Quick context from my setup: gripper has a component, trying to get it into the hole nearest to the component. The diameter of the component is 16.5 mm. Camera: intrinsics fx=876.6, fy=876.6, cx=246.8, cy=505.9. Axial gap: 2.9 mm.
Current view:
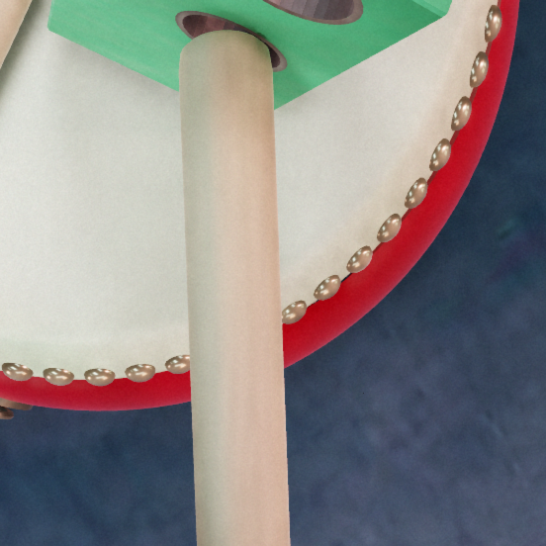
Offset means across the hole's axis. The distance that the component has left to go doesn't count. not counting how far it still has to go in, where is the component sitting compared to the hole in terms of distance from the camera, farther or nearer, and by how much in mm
nearer, 7.0 mm

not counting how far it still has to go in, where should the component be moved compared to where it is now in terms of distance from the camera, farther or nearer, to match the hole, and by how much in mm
farther, 7.0 mm

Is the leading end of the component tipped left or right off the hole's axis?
Left

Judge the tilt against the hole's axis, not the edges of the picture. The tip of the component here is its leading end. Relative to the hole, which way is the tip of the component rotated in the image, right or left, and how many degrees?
Left, 21 degrees

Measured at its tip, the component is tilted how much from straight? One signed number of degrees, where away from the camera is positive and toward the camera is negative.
+13°

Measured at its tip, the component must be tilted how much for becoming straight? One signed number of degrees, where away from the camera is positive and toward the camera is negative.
-13°

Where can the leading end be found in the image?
(224, 45)

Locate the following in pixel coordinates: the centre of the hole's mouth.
(231, 42)

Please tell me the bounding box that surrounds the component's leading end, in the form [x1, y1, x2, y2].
[182, 22, 266, 65]

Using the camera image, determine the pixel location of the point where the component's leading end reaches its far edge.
(220, 65)

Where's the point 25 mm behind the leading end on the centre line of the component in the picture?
(230, 187)

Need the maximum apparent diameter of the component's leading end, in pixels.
84

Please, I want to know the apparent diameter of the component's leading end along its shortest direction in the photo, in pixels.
43

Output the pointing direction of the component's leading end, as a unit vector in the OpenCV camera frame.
[-0.04, -1.00, -0.01]

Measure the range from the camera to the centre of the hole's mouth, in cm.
18.2 cm

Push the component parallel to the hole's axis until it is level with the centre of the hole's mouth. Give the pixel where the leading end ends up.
(230, 28)
